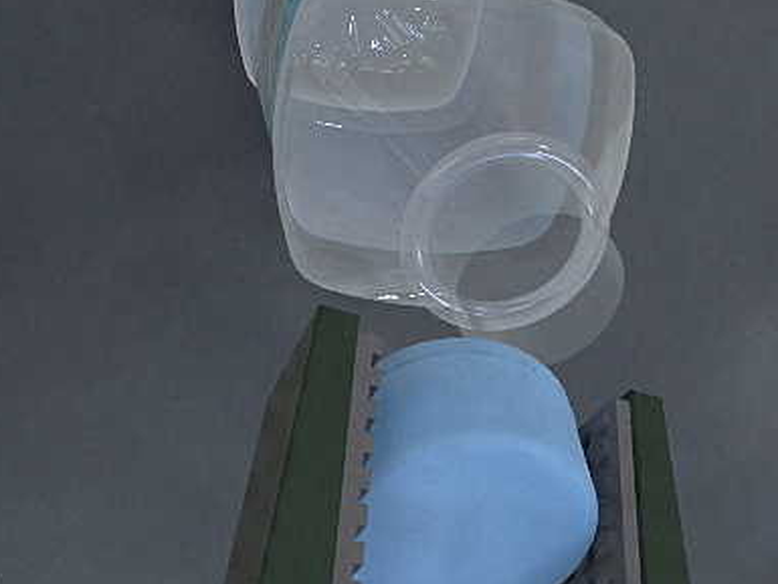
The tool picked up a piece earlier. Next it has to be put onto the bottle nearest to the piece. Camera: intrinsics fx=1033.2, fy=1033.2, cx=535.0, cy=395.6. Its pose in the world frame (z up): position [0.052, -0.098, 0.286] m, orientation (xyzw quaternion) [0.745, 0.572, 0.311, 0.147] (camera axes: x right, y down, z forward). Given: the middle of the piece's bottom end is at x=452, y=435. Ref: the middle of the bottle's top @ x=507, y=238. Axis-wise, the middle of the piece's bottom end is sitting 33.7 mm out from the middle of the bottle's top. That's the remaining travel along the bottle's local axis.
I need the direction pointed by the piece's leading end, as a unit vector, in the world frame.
[-0.01, 0.13, -0.99]
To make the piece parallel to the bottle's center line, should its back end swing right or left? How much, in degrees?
7 degrees right
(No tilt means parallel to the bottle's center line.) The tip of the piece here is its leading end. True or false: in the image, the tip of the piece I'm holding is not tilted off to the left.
True
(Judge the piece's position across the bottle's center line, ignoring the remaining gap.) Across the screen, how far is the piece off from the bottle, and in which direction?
19.1 mm to the left
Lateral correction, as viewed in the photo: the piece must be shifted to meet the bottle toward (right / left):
Right
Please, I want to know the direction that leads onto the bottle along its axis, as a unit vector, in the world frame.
[0.00, 0.00, -1.00]
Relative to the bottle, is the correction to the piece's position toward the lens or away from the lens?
Toward the lens
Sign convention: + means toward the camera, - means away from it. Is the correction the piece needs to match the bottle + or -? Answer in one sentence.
The correction is +.
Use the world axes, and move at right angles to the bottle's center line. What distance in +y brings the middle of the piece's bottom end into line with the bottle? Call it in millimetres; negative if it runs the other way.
18.4
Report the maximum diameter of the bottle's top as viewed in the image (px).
219
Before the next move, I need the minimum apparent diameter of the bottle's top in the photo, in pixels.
187
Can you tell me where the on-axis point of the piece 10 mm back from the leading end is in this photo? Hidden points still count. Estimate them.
x=461, y=488
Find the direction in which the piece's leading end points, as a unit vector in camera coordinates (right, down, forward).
[-0.17, -0.61, 0.77]
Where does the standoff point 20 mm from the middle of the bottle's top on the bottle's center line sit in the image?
x=547, y=305
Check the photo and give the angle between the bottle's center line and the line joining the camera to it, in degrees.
32
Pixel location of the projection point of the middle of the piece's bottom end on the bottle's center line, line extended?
x=579, y=358
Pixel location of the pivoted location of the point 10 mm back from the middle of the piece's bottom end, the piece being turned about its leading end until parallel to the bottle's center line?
x=471, y=484
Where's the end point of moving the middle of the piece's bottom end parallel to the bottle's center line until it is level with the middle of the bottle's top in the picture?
x=401, y=304
